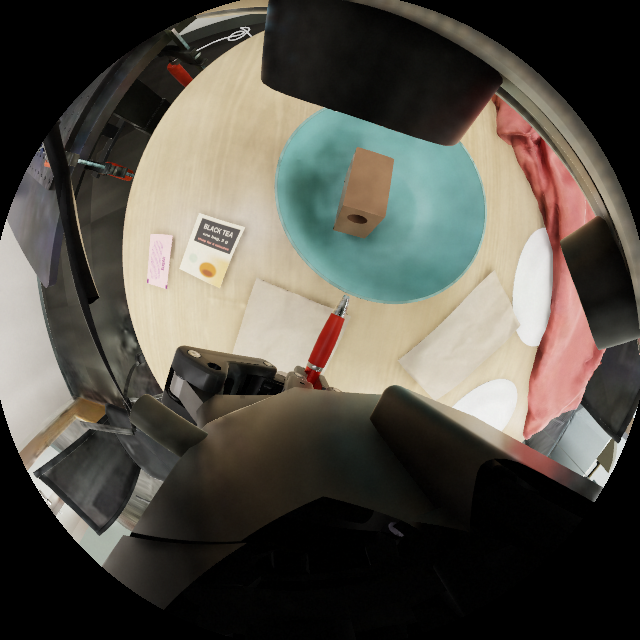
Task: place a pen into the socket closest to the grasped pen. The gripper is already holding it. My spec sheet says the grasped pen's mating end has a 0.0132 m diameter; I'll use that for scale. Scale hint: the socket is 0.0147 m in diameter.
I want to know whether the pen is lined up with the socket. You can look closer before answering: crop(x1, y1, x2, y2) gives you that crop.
crop(270, 160, 490, 380)
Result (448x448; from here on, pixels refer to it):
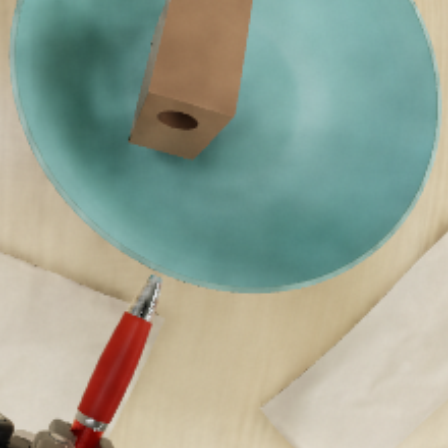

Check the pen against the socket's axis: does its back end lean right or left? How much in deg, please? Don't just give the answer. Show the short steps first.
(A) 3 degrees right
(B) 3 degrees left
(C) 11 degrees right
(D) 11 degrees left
Leading end at (157, 276)
50 mm back along its center line: (96, 409)
If it were straight, that would be at (123, 419)
The difference has a component of 28.2 px left
At about 2.91 px/mm, that's 28.2 / 2.91 = 9.7 mm
Its back end leans asin(9.7 / 50) = 11° that way, so its leading end points right
=> D

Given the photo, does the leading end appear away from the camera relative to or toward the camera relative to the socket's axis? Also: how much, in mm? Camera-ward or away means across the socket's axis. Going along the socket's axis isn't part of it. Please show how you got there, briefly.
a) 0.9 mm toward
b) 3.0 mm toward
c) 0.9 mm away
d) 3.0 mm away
Leading end at (157, 276), socket at (177, 120)
Gap along the axis ≈ 55.2 mm
Pushed straight in, it lands at (189, 126)
Its miss has a component of 3.4 px away from the camera
Scale that way ≈ 1.12 px/mm
Offset = 3.4 / 1.12 = 3.0 mm
=> d
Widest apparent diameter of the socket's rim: 42 px
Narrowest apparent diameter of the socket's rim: 17 px
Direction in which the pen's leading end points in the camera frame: [0.41, -0.91, -0.07]
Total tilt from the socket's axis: 11 degrees
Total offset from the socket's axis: 5.5 mm
